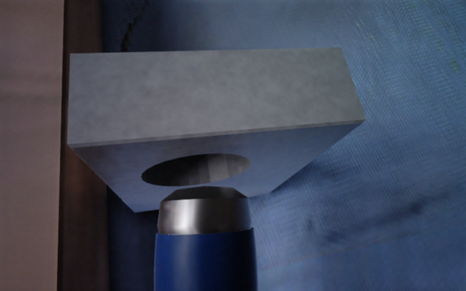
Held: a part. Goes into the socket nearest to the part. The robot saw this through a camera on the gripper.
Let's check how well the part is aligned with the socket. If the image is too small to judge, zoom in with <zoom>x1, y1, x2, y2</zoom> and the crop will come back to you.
<zoom>70, 51, 310, 291</zoom>
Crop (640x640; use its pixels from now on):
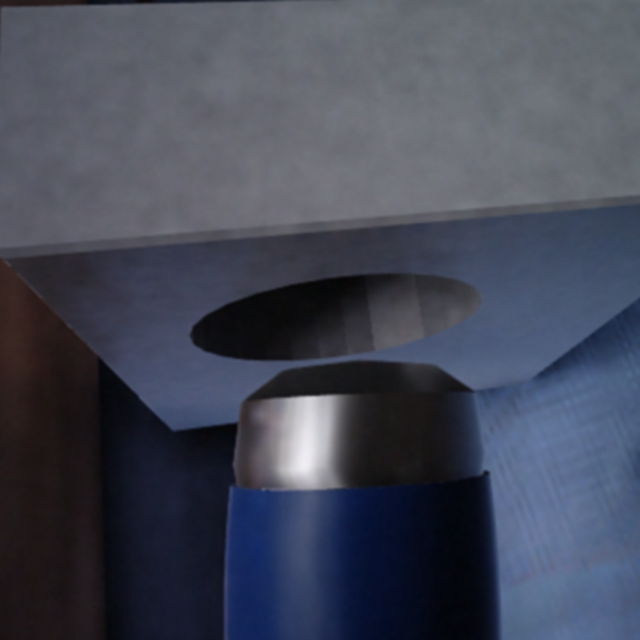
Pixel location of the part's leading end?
[359, 359]
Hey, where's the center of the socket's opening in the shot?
[340, 323]
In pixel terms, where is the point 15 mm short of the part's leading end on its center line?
[363, 508]
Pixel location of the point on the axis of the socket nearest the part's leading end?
[345, 364]
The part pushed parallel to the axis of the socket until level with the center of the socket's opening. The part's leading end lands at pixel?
[354, 317]
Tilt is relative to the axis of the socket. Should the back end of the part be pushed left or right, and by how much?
Right, 6.2°
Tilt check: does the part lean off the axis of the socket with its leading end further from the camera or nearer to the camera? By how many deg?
8.2° nearer
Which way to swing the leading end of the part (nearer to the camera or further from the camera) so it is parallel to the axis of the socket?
further
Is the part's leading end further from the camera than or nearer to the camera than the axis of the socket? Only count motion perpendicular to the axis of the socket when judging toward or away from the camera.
nearer
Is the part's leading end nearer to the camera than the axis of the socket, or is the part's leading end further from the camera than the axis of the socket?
nearer
